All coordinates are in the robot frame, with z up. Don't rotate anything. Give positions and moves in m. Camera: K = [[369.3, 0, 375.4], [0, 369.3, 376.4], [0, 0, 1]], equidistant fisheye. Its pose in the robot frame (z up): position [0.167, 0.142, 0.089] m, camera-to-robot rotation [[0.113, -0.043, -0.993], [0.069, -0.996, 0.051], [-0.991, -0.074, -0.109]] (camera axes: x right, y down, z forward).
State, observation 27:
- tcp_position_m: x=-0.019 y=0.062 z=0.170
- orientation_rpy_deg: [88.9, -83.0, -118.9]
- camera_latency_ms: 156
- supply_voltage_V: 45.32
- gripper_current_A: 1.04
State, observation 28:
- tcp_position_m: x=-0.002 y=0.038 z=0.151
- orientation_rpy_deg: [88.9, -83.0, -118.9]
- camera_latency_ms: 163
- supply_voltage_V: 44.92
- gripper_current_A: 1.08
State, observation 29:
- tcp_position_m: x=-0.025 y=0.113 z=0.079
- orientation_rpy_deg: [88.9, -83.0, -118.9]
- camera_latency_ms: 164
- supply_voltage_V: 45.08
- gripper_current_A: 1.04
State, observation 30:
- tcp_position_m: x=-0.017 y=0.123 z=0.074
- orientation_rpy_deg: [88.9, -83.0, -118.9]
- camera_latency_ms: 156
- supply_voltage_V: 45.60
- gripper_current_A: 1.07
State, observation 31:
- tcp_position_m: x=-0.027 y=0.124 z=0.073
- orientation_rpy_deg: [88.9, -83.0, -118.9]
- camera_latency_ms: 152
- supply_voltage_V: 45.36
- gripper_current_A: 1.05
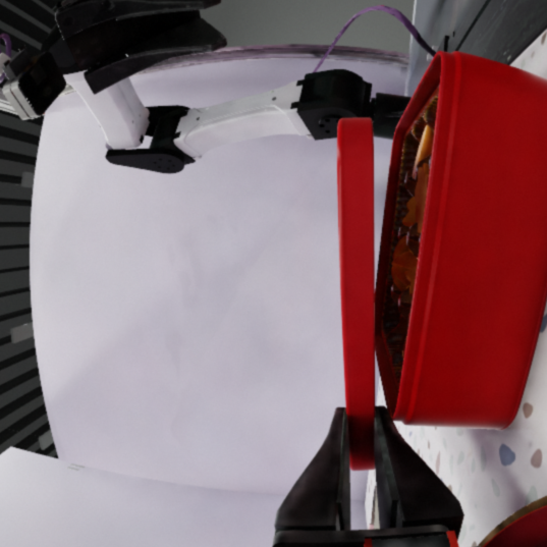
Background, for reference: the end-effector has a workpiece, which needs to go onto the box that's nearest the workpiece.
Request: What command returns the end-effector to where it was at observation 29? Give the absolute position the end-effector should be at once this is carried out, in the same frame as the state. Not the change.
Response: x=-0.025 y=0.113 z=0.079
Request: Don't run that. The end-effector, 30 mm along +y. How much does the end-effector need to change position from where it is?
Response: x=0.000 y=0.030 z=0.000
